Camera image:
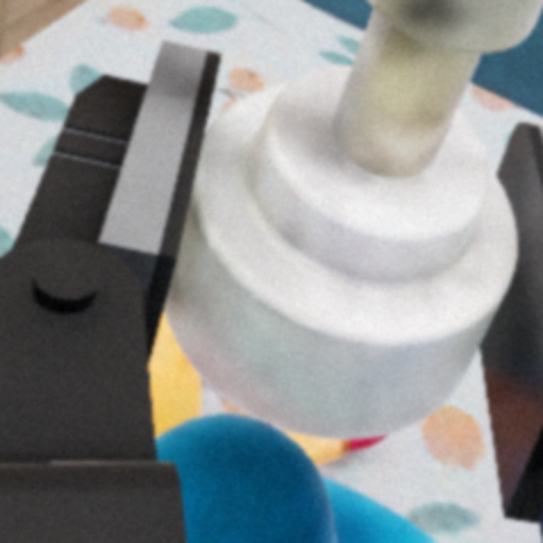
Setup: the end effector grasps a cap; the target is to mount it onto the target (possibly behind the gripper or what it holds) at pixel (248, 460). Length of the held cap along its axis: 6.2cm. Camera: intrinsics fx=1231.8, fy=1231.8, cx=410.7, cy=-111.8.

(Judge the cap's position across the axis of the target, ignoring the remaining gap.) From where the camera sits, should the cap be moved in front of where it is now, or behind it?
behind
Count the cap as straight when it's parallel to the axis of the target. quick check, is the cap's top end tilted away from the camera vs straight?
no
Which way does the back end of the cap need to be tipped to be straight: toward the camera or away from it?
The back end needs to be tipped away from the camera.
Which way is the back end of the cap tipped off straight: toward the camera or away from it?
The back end is tipped toward the camera.
